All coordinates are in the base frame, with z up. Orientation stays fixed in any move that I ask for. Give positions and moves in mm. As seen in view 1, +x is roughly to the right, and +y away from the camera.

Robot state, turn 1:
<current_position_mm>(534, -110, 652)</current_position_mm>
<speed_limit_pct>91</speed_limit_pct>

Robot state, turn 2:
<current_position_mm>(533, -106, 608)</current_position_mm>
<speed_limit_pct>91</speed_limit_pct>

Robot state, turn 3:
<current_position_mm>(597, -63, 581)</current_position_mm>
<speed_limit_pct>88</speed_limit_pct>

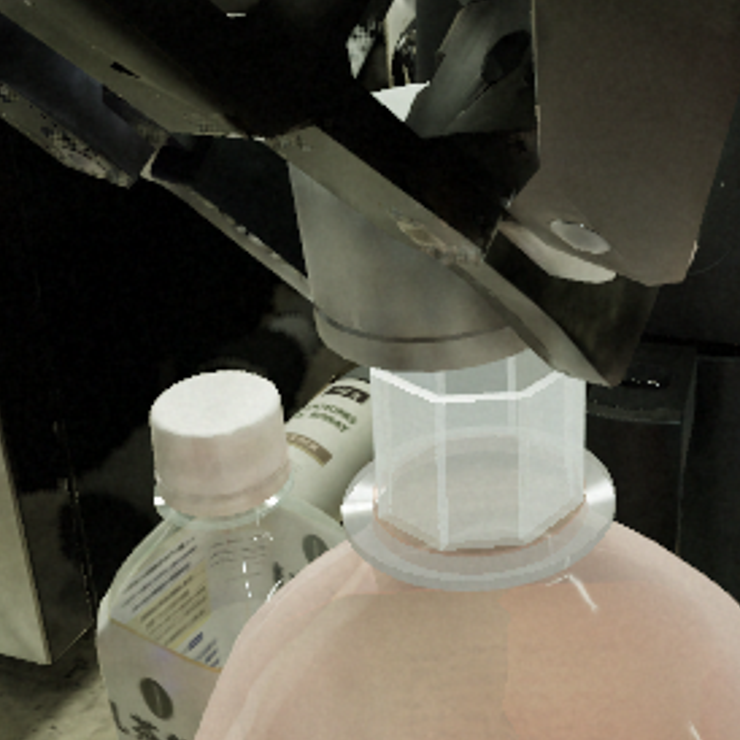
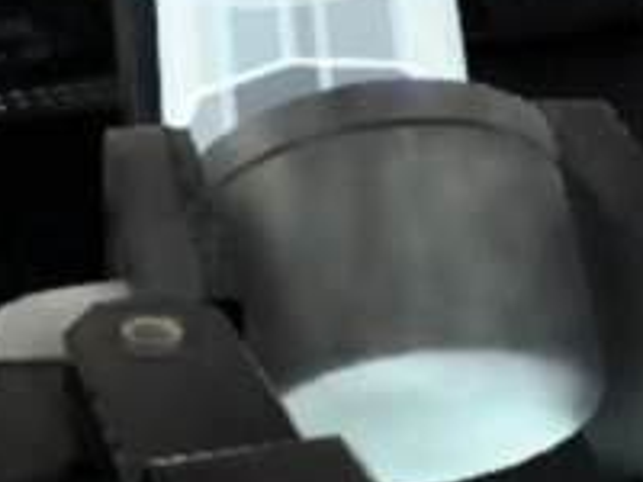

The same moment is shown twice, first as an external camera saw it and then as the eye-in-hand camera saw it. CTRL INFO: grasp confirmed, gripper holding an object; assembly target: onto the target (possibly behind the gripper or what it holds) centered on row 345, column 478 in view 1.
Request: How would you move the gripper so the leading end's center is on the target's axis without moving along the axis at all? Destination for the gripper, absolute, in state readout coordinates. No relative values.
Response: (600, -66, 581)
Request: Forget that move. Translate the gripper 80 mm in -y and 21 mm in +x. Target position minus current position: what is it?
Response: (21, -80, 0)
